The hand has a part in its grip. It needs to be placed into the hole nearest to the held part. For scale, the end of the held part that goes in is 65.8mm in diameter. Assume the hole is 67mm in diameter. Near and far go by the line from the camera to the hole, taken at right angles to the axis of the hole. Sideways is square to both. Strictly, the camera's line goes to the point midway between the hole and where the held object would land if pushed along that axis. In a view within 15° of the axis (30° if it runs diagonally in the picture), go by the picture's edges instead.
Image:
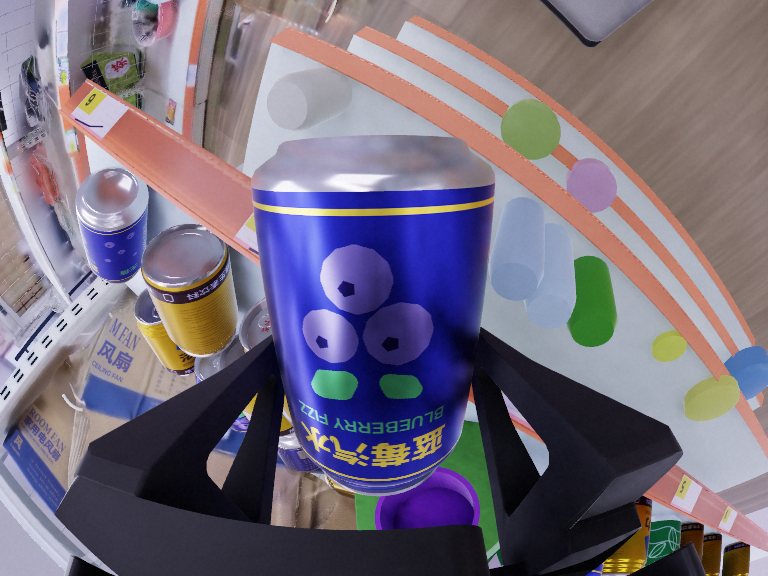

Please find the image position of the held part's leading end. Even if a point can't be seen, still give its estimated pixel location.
[379, 443]
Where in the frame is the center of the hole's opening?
[426, 512]
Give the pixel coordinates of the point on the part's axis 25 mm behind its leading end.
[377, 401]
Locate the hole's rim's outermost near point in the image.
[451, 548]
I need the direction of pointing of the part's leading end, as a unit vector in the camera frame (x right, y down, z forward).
[0.01, 0.91, 0.41]
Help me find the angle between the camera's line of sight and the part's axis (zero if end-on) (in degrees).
39
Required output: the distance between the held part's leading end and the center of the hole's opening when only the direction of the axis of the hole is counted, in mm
117
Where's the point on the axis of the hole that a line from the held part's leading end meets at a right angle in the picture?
[380, 442]
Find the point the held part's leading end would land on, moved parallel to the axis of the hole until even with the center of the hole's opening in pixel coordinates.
[425, 513]
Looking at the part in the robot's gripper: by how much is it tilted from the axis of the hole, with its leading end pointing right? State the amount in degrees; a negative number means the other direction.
-18
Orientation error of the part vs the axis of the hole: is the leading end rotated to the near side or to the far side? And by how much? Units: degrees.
4° to the near side
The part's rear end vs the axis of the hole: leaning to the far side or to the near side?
far side
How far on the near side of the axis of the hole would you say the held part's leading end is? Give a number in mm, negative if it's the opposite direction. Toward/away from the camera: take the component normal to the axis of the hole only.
0
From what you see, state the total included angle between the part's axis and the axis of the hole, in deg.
19
